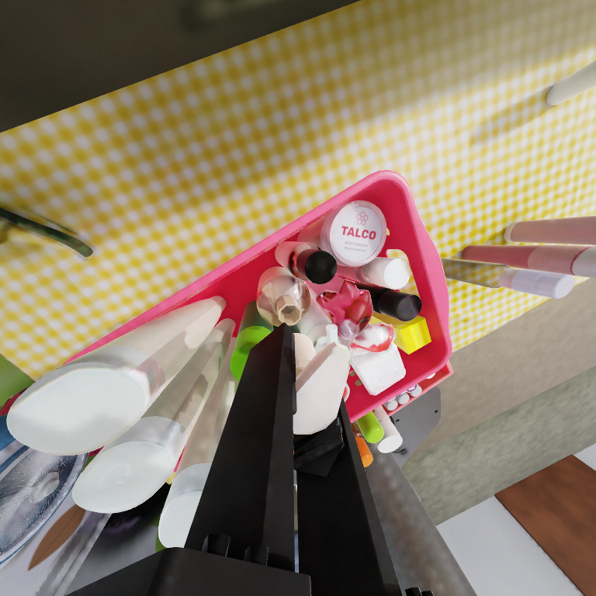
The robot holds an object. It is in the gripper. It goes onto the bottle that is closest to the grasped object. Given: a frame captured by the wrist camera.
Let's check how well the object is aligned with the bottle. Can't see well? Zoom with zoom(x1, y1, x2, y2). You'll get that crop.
zoom(210, 260, 380, 430)
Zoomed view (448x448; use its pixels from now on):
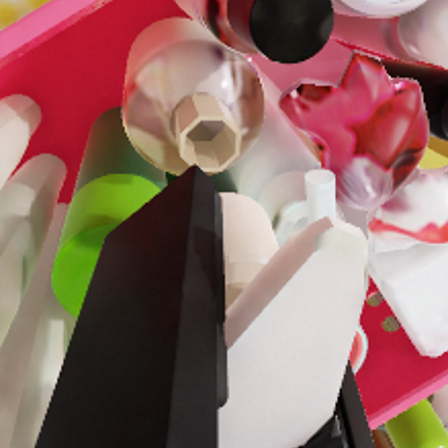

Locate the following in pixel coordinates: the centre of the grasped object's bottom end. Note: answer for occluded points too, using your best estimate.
(223, 232)

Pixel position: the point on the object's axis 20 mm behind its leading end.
(233, 292)

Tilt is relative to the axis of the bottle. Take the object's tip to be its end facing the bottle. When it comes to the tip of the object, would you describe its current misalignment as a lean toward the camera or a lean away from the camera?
Toward

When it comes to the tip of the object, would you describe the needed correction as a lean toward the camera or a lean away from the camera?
Away

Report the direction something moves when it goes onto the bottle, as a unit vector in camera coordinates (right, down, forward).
[-0.18, -0.31, 0.93]

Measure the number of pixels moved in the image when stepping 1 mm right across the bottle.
3.2

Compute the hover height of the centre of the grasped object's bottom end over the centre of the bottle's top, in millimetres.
33

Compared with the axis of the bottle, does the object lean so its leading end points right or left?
Right

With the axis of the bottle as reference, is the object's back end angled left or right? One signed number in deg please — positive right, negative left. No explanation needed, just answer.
-4

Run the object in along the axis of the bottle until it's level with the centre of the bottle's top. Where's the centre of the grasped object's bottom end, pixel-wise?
(206, 173)

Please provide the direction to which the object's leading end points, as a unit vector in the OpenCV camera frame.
[-0.12, -0.38, 0.92]

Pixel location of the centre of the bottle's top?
(211, 143)

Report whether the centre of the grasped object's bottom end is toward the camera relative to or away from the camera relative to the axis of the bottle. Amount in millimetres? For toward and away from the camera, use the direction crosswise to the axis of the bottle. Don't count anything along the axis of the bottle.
9 mm away

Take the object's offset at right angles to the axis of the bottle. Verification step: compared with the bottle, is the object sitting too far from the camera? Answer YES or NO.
YES
